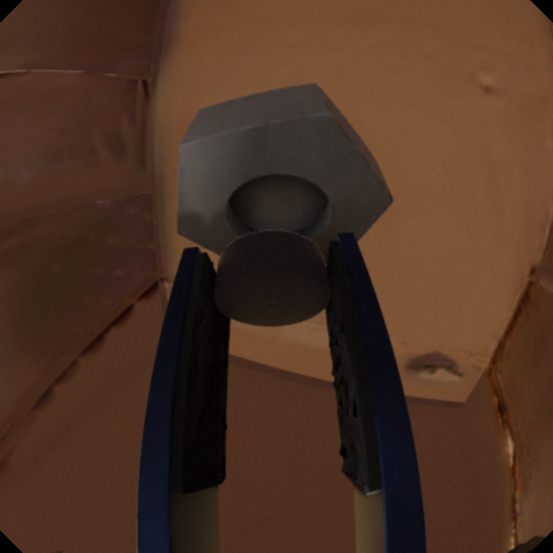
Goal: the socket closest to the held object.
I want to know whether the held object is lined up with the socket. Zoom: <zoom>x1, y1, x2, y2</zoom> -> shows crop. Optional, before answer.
<zoom>150, 120, 360, 330</zoom>
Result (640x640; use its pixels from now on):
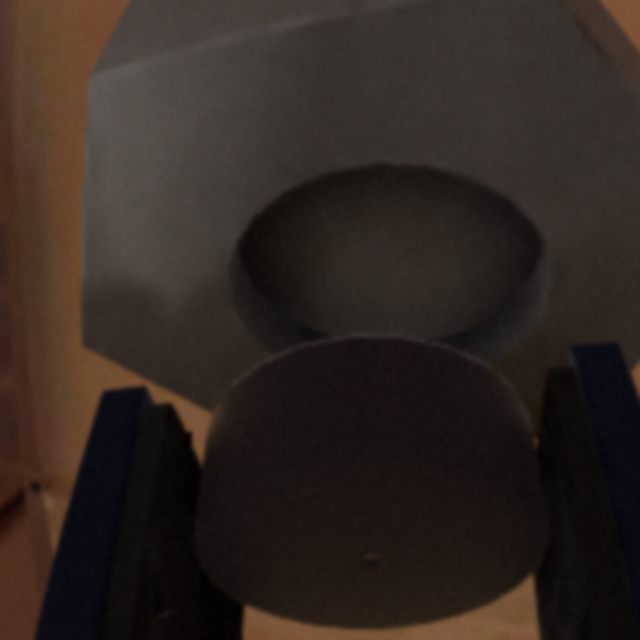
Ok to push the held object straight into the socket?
No. Swing the held object's tail end 5° away from the camera, pivoting on its leading end. Move the held object 1.9 mm right. Then guide it straight in.
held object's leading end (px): [369, 448]
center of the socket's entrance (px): [390, 292]
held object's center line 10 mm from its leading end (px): [372, 549]
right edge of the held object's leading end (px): [530, 445]
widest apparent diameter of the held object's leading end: 325 px
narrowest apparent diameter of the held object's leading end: 200 px
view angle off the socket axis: 47°
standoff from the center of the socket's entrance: 18.5 mm
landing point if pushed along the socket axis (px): [371, 290]
